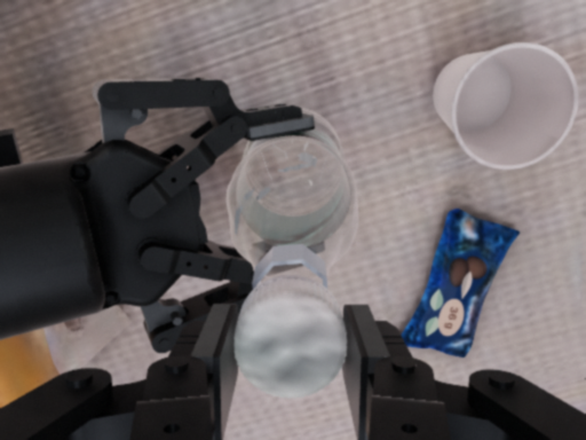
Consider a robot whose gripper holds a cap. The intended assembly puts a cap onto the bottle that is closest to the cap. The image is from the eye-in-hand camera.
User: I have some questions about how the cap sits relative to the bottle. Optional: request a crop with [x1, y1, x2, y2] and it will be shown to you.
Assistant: [210, 230, 410, 430]
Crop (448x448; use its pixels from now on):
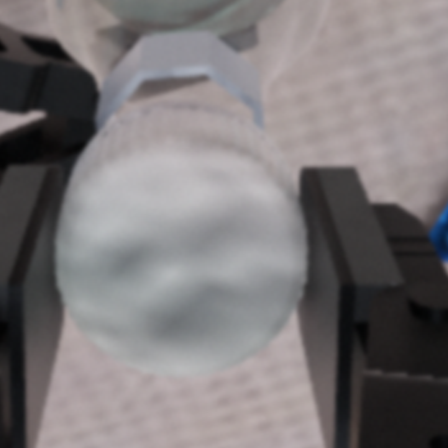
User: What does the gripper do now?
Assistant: Swing the cap's rear end 8° away from the camera, pivoting on its leading end. Shift the cap 2.2 mm towards the camera. Then push it straight on.
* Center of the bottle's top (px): (181, 144)
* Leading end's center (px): (181, 210)
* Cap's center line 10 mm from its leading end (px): (181, 241)
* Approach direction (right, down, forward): [0.01, -0.33, 0.94]
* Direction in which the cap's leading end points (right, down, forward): [0.00, -0.19, 0.98]
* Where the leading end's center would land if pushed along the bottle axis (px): (183, 157)
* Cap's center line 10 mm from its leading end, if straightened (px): (180, 251)
